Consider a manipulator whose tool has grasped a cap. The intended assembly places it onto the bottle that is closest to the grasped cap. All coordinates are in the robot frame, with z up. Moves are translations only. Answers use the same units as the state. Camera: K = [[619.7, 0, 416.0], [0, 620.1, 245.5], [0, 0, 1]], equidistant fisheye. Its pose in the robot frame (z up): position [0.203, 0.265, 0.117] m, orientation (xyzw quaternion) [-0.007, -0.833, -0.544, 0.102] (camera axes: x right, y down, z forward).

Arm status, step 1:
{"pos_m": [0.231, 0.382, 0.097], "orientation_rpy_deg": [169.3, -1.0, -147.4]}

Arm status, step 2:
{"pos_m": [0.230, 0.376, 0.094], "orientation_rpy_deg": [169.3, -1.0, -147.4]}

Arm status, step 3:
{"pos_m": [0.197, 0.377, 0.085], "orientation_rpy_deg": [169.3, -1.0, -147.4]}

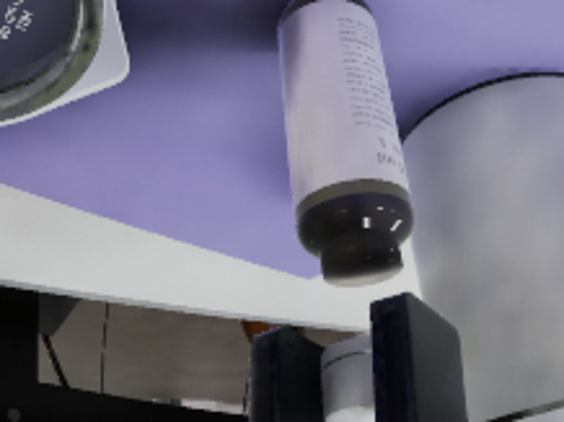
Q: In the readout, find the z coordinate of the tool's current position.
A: 0.085
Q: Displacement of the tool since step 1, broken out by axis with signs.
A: [-0.034, -0.005, -0.012]
